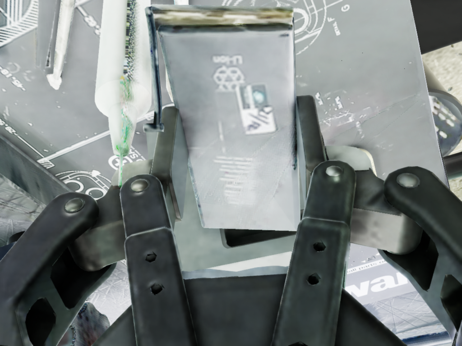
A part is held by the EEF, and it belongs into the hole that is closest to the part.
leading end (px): (251, 224)
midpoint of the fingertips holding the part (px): (239, 119)
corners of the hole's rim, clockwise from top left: (223, 226), (315, 207), (322, 228), (227, 247)
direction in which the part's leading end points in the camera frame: [0.10, 0.72, 0.69]
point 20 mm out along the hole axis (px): (270, 203)
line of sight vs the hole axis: 32 deg
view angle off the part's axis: 40 deg
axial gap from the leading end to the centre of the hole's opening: 21.2 mm
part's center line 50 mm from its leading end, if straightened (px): (241, 147)
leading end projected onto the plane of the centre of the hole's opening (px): (254, 249)
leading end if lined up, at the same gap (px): (270, 201)
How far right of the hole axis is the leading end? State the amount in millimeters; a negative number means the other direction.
-9.2
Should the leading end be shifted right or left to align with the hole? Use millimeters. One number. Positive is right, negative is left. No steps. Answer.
9.2
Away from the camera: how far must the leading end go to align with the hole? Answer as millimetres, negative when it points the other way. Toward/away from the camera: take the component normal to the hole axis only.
10.7
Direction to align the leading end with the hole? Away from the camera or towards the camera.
away
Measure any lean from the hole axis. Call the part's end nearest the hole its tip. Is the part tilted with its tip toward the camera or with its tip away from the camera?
It's tilted 8° with its tip toward the camera.
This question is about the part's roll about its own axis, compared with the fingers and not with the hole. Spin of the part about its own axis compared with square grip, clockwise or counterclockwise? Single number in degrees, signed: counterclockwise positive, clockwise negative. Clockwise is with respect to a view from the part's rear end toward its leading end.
-6
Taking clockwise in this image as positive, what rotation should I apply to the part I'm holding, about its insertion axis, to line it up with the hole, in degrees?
-16°
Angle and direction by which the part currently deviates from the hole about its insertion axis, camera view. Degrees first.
16° clockwise
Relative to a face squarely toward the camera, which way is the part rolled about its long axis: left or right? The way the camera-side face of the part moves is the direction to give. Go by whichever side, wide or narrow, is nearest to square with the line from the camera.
left
